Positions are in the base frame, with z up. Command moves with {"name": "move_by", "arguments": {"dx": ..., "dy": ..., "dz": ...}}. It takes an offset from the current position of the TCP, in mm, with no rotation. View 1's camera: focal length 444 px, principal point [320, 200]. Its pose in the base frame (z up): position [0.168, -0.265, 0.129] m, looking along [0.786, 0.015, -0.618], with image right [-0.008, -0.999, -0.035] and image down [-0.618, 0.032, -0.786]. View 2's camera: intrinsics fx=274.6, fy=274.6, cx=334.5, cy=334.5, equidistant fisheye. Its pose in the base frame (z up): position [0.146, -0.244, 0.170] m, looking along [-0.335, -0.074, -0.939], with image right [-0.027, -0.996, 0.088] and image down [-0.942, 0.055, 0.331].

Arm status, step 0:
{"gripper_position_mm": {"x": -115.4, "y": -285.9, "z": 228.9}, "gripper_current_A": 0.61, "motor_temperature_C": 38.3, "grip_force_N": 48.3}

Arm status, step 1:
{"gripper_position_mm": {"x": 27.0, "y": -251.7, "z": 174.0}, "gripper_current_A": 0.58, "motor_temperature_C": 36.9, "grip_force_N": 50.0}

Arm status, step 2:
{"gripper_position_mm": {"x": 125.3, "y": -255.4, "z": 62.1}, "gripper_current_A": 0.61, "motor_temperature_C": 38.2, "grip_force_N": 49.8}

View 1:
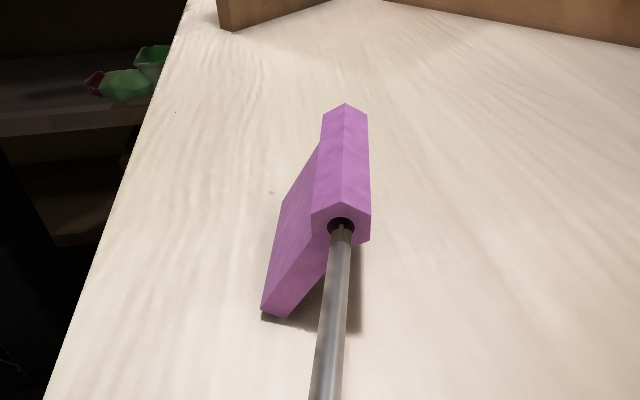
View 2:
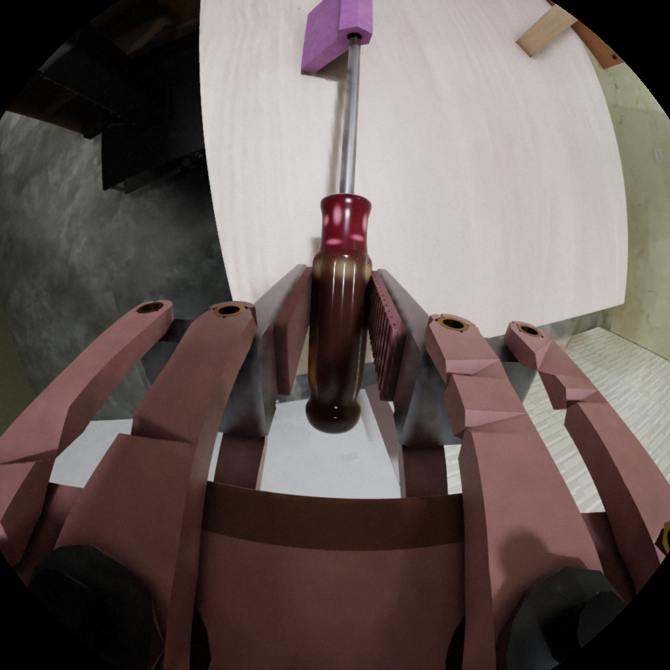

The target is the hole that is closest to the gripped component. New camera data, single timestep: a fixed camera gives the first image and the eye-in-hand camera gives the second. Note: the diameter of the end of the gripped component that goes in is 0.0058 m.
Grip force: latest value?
49.8 N
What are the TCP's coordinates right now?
{"x": 125.3, "y": -255.4, "z": 62.1}
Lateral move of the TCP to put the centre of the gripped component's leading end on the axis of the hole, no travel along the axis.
{"name": "move_by", "arguments": {"dx": 0.0, "dy": 0.4, "dz": 0.1}}
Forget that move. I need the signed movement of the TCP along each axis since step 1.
{"x": 98.3, "y": -3.7, "z": -111.9}
